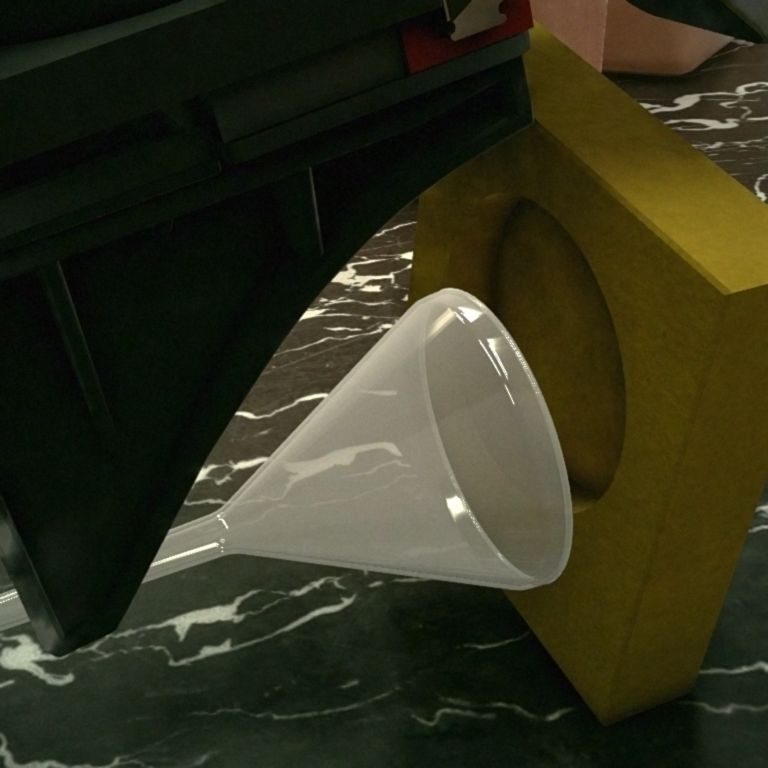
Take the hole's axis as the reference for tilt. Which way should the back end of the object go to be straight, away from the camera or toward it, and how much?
Toward the camera, 6 degrees.

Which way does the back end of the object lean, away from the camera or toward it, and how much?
Away from the camera, 6 degrees.

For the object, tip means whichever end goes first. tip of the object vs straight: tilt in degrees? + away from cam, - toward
-6°

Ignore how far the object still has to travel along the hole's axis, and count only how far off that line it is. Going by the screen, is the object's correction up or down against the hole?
The correction is up on the screen.

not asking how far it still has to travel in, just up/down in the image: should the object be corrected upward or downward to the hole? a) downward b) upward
b

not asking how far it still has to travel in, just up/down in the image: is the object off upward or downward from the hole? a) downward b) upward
a

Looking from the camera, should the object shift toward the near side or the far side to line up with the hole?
Near side

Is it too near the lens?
No

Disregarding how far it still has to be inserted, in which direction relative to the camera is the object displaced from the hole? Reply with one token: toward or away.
away

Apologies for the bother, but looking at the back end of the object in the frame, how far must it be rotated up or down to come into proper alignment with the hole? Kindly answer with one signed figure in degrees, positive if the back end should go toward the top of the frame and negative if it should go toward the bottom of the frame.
+4°

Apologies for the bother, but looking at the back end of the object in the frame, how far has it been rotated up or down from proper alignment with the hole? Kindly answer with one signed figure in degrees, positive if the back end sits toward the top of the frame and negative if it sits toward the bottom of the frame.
-4°

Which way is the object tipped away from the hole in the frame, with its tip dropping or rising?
rising
